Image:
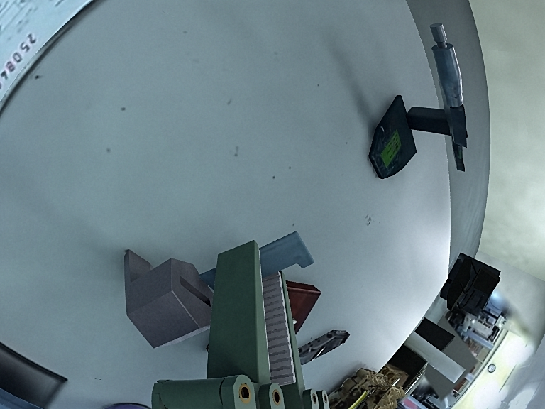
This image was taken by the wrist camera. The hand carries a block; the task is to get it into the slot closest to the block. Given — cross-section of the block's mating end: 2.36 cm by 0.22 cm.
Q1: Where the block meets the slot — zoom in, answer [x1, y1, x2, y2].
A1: [130, 160, 330, 360]
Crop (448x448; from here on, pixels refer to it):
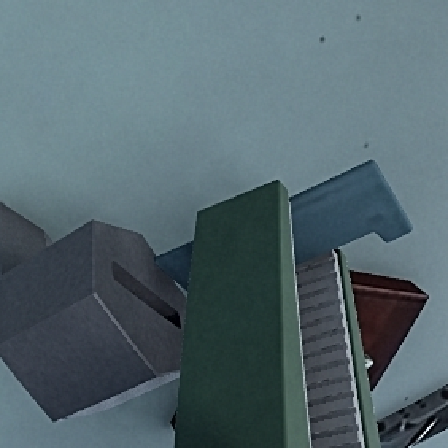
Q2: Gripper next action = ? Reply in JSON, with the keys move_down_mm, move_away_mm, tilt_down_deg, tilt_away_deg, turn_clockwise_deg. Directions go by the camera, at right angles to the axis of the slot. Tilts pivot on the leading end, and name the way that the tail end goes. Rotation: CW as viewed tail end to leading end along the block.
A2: {"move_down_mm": -0.2, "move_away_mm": -19.0, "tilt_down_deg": -8, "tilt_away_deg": 7, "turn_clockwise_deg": -2}
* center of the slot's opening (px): (147, 296)
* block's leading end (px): (177, 281)
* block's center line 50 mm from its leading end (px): (340, 218)
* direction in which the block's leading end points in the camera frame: [-0.90, 0.41, 0.14]
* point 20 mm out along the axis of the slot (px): (213, 260)
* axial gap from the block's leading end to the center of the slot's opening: 1.3 mm
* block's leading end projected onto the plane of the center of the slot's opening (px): (173, 283)
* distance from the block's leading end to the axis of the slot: 19.0 mm
